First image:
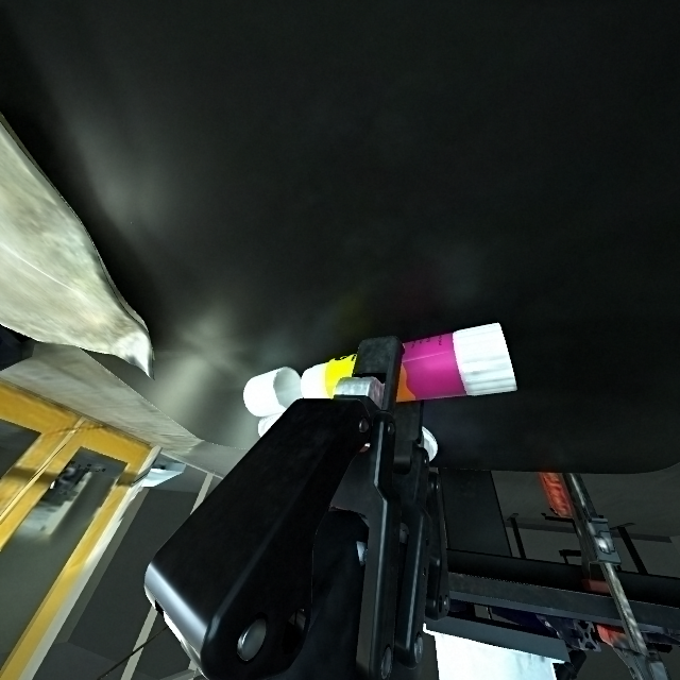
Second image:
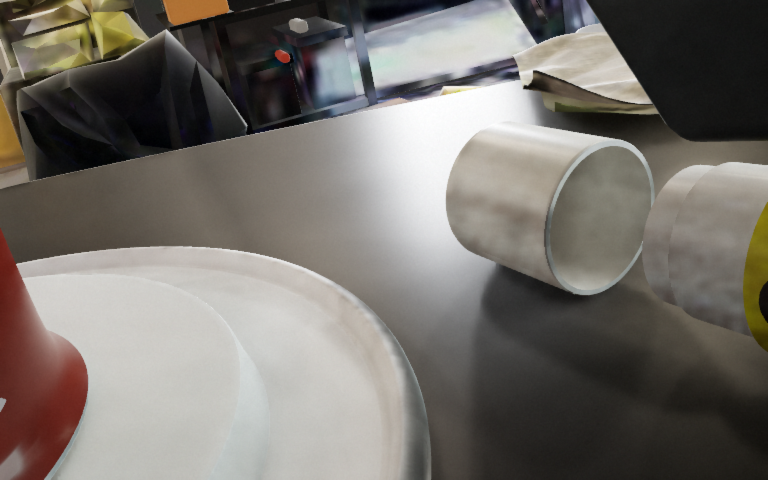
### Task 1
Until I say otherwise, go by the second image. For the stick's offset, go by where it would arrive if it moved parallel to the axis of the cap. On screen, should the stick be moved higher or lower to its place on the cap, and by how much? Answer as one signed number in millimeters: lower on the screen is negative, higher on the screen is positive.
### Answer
-1.4 mm

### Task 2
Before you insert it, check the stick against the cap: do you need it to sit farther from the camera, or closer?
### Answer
Farther

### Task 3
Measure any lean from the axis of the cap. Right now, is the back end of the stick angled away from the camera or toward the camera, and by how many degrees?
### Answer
Toward the camera, 3 degrees

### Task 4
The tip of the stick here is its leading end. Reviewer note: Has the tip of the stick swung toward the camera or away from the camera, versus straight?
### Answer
The tip has swung 3° away from the camera.

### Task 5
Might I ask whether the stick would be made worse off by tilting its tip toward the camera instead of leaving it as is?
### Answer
No

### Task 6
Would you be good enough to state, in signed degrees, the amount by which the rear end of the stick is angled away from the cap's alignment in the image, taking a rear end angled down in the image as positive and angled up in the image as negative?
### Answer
-3°

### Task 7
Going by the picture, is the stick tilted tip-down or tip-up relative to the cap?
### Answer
tip-down

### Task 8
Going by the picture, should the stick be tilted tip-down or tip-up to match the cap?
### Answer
tip-up
